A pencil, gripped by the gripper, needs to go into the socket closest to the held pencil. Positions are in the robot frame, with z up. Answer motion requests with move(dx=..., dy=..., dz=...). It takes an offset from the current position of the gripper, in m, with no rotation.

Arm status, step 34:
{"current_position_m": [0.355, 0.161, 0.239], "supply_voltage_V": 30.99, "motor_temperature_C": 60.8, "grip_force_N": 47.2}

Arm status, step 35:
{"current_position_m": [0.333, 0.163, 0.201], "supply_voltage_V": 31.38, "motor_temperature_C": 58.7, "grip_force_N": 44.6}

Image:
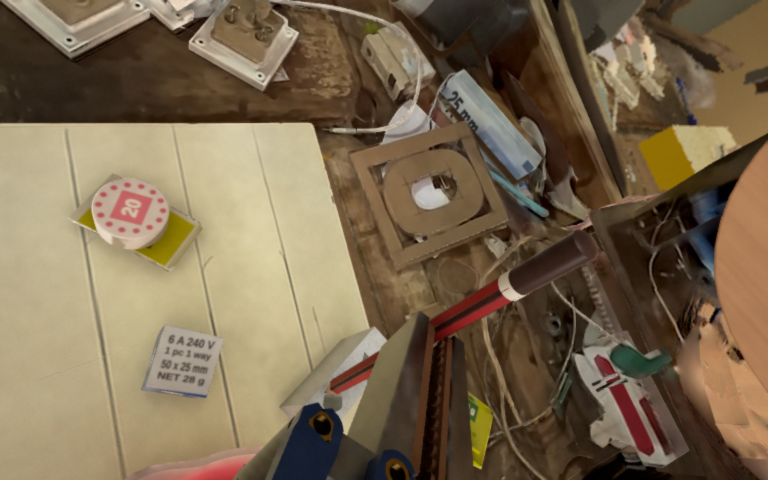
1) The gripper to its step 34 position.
move(dx=0.022, dy=-0.002, dz=0.038)
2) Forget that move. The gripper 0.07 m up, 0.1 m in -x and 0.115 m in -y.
move(dx=-0.100, dy=-0.115, dz=0.070)
